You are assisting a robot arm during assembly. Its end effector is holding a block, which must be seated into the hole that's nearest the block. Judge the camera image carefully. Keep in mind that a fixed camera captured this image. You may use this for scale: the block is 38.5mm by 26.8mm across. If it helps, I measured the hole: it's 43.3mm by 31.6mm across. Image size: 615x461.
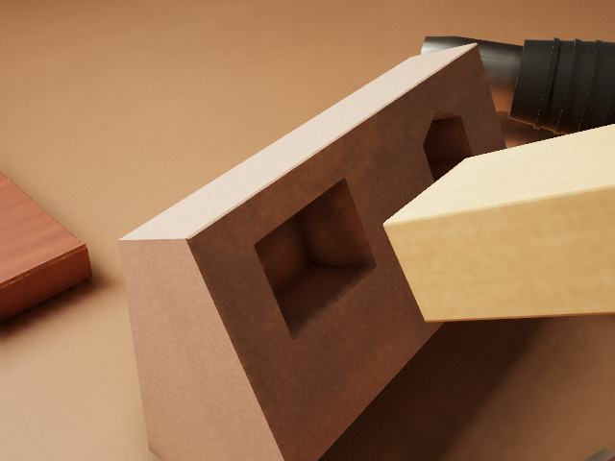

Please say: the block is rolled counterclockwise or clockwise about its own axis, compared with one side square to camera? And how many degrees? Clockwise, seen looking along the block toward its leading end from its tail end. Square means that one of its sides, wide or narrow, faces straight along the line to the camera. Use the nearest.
22° counterclockwise
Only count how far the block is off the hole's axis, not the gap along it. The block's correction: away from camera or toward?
Away from the camera.
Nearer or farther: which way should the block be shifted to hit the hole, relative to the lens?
Farther
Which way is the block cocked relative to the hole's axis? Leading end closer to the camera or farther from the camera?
farther
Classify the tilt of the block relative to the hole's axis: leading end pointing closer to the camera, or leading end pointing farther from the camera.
farther
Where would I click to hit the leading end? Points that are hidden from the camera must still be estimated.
[445, 236]
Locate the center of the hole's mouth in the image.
[320, 256]
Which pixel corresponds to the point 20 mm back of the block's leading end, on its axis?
[514, 226]
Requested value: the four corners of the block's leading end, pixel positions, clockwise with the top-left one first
[380, 223], [464, 157], [501, 248], [424, 323]
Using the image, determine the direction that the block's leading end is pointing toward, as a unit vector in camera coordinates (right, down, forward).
[-0.66, 0.12, 0.74]
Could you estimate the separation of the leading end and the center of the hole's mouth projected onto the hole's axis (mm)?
48.1
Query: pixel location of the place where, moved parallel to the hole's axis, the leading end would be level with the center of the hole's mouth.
[307, 239]
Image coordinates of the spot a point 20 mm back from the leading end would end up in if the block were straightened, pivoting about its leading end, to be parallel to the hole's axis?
[518, 235]
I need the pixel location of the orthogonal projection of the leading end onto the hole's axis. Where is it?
[457, 256]
